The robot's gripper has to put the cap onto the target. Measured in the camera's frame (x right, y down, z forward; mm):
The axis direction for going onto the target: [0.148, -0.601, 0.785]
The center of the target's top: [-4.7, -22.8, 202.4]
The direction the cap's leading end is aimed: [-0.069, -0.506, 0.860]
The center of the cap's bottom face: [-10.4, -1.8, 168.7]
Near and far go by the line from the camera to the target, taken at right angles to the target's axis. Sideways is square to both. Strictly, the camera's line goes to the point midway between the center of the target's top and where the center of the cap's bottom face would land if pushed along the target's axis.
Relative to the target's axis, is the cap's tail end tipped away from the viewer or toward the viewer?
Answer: toward
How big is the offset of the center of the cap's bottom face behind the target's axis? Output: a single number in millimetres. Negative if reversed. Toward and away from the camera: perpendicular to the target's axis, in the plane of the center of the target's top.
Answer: -4
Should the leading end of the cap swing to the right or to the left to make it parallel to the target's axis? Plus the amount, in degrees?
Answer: right, 10 degrees
